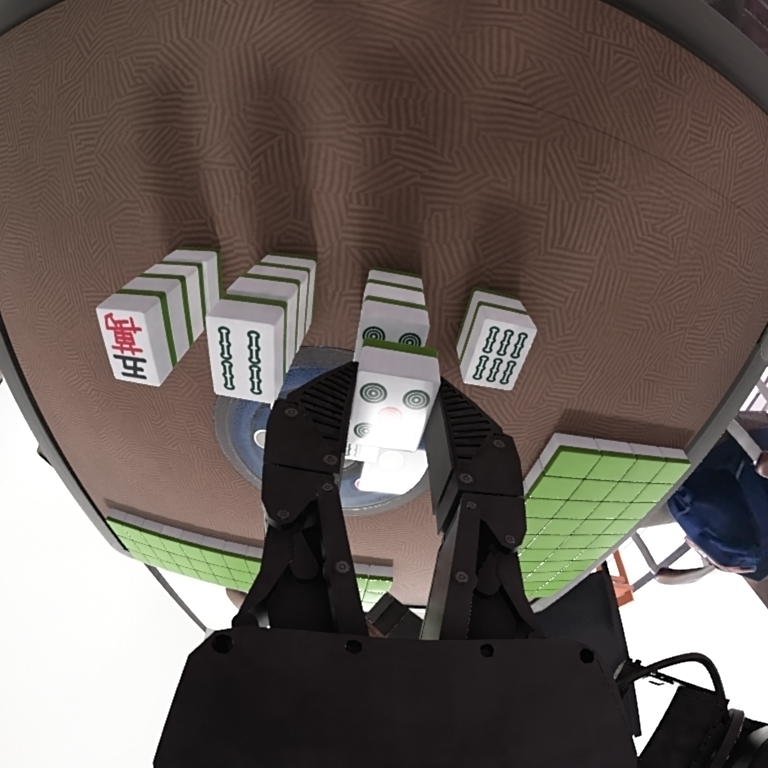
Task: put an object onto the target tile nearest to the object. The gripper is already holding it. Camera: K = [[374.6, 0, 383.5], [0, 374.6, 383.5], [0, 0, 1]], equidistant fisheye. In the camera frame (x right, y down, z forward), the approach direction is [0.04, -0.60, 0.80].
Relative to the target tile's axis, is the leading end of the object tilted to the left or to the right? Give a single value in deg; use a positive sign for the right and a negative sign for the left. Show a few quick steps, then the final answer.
Leading end at [392, 381]
20 mm back along its center line: [390, 408]
If it were straight, that would be at [391, 407]
The difference has a component of 0.5 px to the left
At about 2.13 px/mm, that's 0.5 / 2.13 = 0.2 mm
Its back end leans asin(0.2 / 20) = 1° that way, so its leading end points to the right
So: +1
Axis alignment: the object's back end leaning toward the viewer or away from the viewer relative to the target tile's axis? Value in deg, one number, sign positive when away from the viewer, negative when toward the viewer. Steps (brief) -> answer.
If it were straight, the object would be seen about 37° from end-on
It's seen about 40° from end-on
Its back end leans 40 - 37 = 3° away from the viewer, so its leading end points toward the viewer
So: +3
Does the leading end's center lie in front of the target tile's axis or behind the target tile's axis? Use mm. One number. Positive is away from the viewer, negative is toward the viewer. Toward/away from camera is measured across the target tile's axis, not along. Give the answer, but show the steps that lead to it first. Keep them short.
Leading end at [392, 381], target tile at [387, 359]
Gap along the axis ≈ 16.0 mm
Pushed straight on, it lands at [392, 363]
Its miss has a component of 4.3 px away from the viewer
Scale that way ≈ 1.53 px/mm
Offset = 4.3 / 1.53 = 2.8 mm
So: +2.8
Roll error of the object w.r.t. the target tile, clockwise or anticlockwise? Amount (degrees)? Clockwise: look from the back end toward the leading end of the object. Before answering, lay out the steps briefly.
Across its leading end, its midline runs from [357, 375] to [426, 387]
Matched to the target tile, that would run from [357, 375] to [426, 387]
So it's rolled about 0°
So: 0°
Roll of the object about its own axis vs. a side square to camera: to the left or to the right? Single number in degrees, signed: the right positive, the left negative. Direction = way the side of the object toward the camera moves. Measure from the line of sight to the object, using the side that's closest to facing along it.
+8
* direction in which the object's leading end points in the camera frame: [0.05, -0.65, 0.76]
